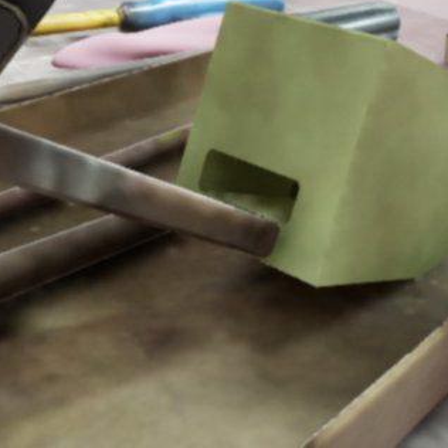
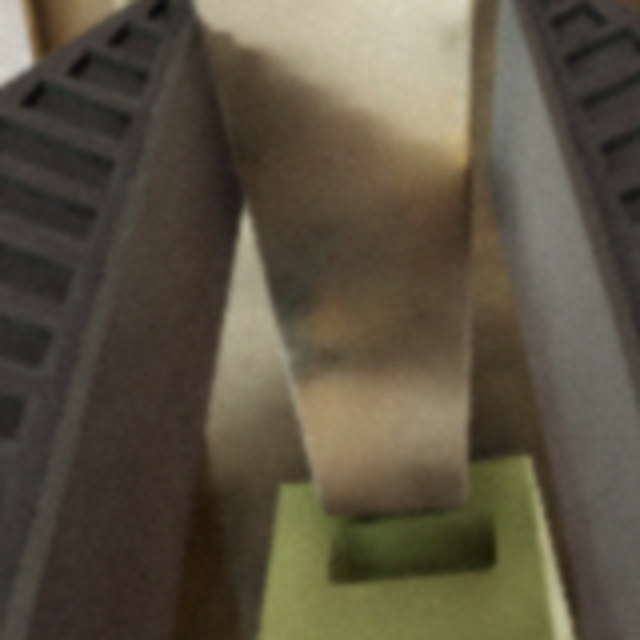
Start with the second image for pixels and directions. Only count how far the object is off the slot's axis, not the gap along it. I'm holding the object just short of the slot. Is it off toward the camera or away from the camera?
It's off away from the camera.
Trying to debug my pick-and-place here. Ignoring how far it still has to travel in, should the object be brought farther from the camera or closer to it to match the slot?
Closer
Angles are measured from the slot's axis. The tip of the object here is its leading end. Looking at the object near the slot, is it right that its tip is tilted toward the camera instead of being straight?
No
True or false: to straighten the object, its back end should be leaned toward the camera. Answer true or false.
false
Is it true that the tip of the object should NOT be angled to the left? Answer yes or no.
yes
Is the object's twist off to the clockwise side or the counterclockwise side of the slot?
counterclockwise
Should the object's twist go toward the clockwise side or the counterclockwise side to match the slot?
clockwise
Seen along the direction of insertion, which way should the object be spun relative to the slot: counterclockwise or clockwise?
It should be spun clockwise.
